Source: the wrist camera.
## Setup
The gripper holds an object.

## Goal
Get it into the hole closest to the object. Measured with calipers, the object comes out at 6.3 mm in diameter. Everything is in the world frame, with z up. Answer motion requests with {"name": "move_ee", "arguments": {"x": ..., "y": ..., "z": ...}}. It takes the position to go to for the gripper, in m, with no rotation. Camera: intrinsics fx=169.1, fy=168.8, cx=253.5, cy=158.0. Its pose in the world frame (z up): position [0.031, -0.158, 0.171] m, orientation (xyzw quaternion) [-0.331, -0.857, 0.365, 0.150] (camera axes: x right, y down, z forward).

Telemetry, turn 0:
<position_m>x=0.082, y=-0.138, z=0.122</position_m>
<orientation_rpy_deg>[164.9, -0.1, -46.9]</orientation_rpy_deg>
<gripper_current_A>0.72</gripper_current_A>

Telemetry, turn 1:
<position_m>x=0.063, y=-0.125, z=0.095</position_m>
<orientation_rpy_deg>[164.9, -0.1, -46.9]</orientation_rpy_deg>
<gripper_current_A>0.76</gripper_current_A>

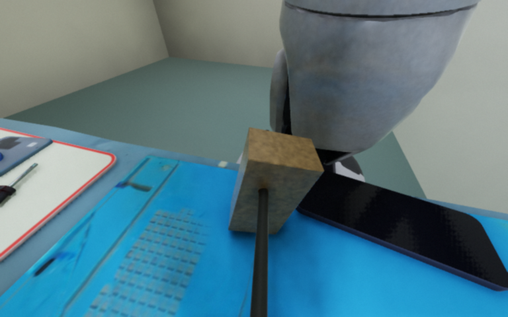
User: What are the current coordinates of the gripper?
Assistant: x=0.063, y=-0.125, z=0.095
